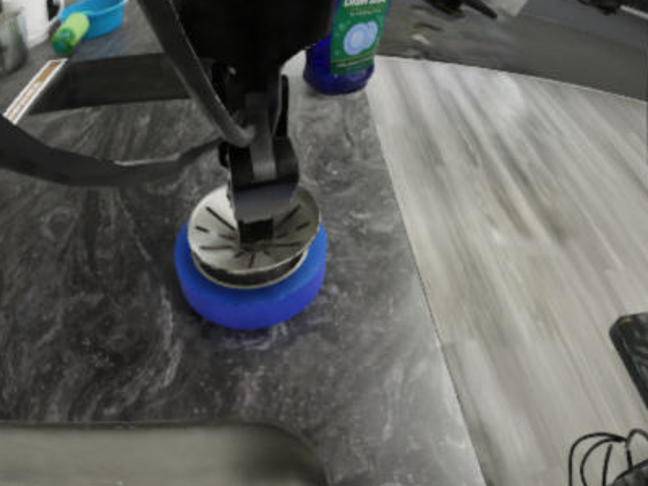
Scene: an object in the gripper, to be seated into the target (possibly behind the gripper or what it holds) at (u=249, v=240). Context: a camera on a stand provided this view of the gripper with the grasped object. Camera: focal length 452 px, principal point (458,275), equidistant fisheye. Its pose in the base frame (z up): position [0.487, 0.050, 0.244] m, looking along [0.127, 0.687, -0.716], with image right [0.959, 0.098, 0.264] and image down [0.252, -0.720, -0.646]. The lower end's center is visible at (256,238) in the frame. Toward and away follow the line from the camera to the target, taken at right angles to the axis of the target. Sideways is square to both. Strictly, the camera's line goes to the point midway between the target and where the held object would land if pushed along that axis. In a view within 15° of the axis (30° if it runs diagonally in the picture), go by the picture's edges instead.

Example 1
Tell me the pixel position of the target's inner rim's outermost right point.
(305,235)

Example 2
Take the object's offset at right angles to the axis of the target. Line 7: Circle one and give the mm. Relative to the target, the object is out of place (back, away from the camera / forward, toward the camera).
Forward, toward the camera, 7.1 mm

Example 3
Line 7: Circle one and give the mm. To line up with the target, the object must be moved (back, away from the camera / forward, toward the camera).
Back, away from the camera, 7.1 mm

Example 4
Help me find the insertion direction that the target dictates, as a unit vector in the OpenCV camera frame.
[-0.26, 0.65, 0.72]

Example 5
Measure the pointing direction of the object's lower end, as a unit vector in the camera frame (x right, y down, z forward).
[-0.21, 0.63, 0.75]

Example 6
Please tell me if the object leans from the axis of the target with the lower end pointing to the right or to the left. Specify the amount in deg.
4° right

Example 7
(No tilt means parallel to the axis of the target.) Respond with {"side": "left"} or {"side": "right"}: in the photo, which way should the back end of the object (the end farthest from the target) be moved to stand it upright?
{"side": "right"}

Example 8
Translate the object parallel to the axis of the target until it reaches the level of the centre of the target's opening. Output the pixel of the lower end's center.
(256,247)

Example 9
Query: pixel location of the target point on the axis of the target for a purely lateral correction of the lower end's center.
(249,231)

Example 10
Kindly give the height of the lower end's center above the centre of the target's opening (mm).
8.9

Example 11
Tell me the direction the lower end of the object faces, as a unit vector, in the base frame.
[0.05, 0.04, -1.00]

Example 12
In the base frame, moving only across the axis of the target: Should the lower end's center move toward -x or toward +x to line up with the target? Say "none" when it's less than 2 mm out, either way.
-x

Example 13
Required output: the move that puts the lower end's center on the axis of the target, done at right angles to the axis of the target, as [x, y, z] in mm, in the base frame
[-7.1, 4.2, 0.0]

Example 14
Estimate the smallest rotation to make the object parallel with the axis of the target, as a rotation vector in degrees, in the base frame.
[-3, 3, 0]

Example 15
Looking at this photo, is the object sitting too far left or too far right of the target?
It's sitting too far right.

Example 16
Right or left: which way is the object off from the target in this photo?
It's off to the right.
